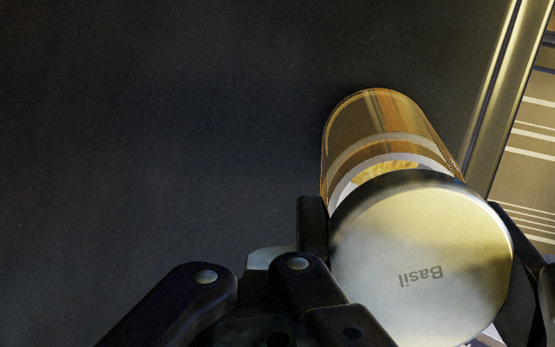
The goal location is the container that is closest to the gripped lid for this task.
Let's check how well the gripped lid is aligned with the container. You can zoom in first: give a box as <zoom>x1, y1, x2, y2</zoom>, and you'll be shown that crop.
<zoom>250, 30, 550, 330</zoom>
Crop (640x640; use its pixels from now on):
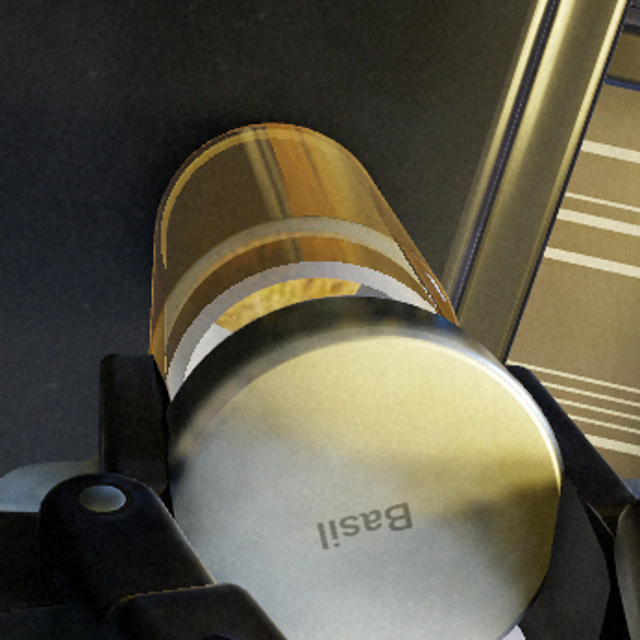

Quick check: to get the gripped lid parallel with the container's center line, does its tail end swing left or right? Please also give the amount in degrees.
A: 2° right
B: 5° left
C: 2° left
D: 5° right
B

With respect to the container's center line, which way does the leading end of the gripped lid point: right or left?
left

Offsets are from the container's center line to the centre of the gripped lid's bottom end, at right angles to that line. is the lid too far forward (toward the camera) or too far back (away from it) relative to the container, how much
too far back, 1.8 mm
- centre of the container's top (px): (305, 372)
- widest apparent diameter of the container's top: 305 px
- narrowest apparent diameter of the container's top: 278 px
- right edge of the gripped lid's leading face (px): (524, 420)
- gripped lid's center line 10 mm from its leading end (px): (358, 512)
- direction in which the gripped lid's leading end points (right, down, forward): [0.00, -0.29, 0.96]
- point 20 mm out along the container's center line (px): (321, 432)
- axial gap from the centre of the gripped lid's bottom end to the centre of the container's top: 28.3 mm
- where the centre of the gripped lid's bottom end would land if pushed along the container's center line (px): (313, 382)
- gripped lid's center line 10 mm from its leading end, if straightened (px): (350, 514)
